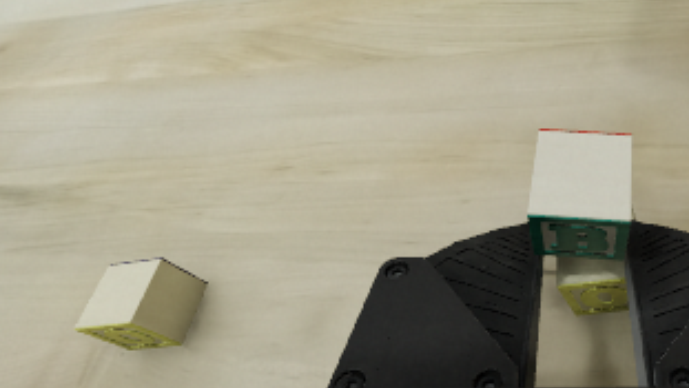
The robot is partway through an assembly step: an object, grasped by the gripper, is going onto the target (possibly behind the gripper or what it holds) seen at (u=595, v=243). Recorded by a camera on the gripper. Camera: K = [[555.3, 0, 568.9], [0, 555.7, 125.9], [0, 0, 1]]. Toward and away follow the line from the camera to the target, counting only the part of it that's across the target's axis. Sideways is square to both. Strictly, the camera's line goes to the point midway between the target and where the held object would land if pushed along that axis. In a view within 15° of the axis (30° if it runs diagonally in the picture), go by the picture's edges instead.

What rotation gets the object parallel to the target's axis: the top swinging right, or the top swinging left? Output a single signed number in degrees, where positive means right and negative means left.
-10
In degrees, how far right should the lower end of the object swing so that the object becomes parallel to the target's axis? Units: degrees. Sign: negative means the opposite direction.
10
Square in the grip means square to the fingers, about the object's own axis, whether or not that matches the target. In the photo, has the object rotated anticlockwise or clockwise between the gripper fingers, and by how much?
It has rotated 5° clockwise between the fingers.
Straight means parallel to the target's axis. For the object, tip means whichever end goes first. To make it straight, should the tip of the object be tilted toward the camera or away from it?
The tip should be tilted 9° toward the camera.
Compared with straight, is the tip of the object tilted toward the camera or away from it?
The tip is tilted 9° away from the camera.
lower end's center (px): (582, 215)
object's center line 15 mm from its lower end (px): (582, 195)
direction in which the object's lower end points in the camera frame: [0.02, 0.56, 0.83]
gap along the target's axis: 0.020 m
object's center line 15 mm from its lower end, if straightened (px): (571, 192)
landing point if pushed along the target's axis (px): (594, 242)
